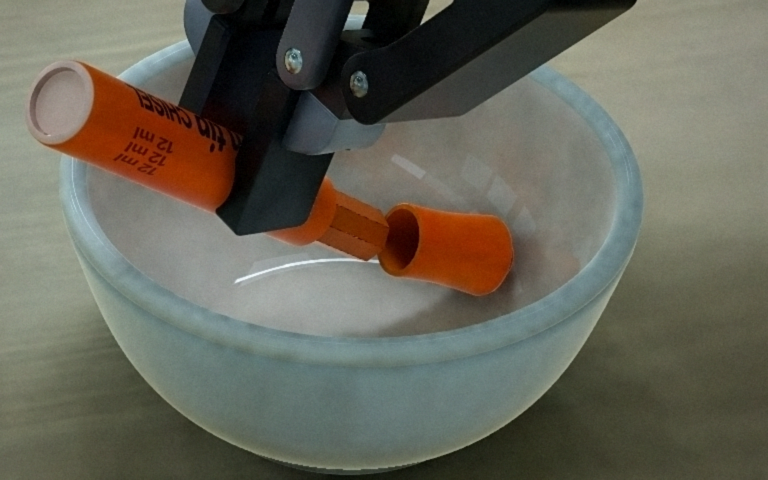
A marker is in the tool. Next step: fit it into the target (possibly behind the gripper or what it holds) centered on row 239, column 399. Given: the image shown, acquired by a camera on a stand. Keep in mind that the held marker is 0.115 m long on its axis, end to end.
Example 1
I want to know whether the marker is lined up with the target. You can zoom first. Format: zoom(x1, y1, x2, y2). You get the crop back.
zoom(260, 110, 450, 300)
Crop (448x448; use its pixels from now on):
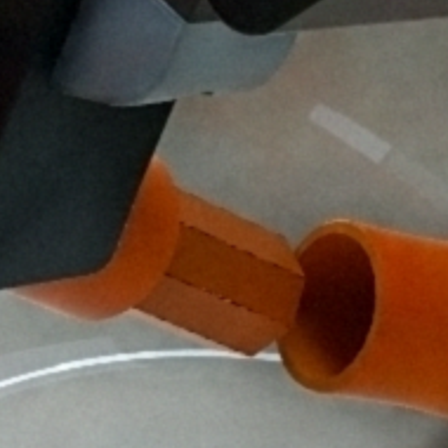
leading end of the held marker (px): [247, 292]
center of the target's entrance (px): [328, 306]
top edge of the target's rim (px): [341, 232]
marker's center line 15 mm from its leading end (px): [168, 258]
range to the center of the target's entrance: 54.3 cm
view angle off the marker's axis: 35 degrees
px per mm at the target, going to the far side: 6.2
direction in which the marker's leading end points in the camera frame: [0.51, 0.22, 0.83]
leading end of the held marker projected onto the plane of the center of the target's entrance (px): [291, 300]
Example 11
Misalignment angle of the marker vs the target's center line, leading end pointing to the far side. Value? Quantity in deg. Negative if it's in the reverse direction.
19
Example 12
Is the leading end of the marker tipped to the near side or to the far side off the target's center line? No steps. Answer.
far side
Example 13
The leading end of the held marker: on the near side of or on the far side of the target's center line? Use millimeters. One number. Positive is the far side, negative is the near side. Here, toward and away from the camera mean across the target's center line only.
6.1
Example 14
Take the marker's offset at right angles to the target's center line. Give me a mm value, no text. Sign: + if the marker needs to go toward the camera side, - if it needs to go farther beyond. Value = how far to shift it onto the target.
6.1
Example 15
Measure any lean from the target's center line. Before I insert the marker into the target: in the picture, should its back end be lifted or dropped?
Dropped
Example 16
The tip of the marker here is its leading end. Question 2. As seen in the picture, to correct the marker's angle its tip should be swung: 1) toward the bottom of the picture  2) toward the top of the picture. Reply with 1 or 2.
2
